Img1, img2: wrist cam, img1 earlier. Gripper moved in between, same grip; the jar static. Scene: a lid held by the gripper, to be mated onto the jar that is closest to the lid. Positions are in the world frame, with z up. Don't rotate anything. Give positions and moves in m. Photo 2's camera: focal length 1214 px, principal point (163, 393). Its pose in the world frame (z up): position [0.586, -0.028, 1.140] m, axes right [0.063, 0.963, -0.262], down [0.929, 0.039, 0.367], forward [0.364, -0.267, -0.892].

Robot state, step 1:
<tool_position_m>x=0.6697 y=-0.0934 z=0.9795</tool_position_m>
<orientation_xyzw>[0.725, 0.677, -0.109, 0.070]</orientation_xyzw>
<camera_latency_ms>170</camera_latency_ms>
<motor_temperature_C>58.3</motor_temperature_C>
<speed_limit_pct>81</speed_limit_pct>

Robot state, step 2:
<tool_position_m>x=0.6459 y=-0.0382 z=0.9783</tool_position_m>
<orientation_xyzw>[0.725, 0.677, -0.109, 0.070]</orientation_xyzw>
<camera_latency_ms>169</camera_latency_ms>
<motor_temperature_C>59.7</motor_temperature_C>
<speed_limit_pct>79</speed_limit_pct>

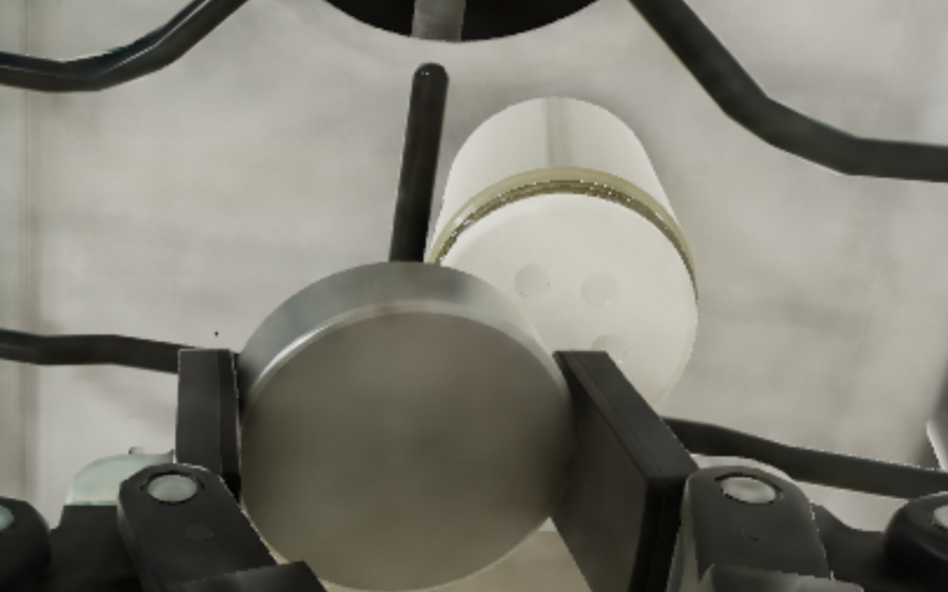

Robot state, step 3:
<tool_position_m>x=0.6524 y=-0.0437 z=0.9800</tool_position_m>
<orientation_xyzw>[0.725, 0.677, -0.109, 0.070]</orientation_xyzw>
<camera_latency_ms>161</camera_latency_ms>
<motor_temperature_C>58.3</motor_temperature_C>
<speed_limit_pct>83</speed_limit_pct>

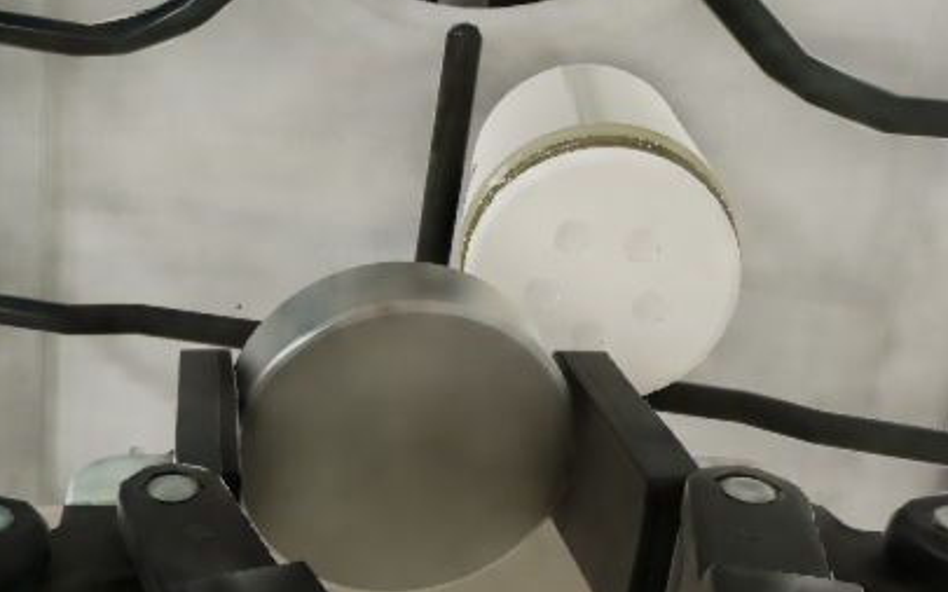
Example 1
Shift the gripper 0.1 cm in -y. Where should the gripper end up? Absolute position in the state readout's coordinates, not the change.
x=0.6524 y=-0.0447 z=0.9800
